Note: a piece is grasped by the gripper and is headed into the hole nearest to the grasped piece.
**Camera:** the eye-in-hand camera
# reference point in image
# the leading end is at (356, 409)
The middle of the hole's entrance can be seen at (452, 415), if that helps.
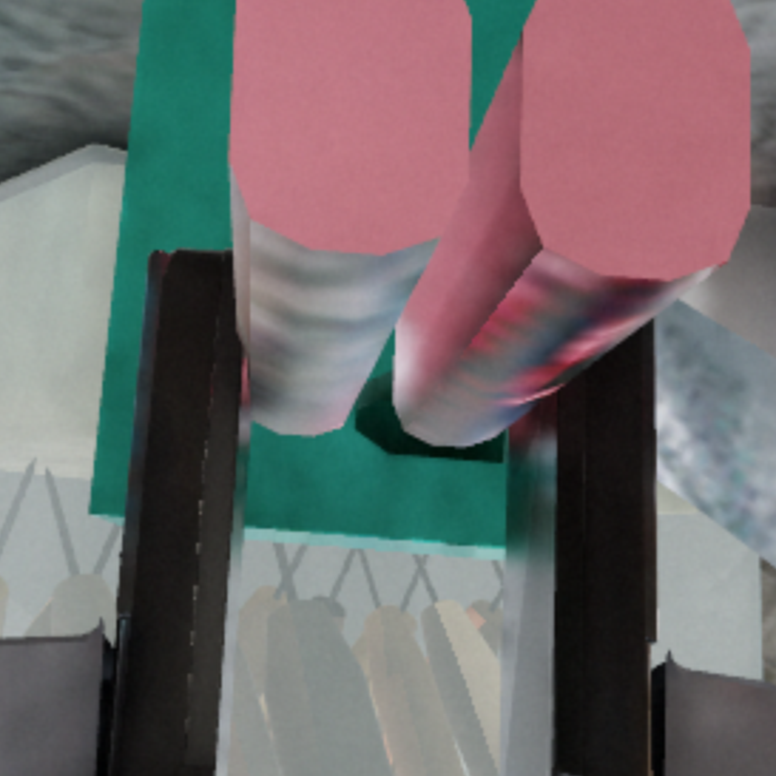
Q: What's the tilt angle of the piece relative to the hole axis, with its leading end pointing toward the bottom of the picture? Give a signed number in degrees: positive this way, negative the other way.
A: 1
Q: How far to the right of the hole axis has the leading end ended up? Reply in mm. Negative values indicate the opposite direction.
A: -11.0
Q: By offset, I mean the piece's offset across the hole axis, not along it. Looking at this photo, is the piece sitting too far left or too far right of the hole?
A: It's sitting too far left.
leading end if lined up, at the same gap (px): (453, 414)
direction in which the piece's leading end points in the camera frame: [-0.10, 0.13, 0.99]
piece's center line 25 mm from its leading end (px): (374, 375)
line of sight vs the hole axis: 10 degrees
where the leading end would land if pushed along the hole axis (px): (356, 410)
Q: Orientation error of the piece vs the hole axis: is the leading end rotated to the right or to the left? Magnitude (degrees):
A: 0 degrees
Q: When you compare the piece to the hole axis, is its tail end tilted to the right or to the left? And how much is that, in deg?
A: 0 degrees
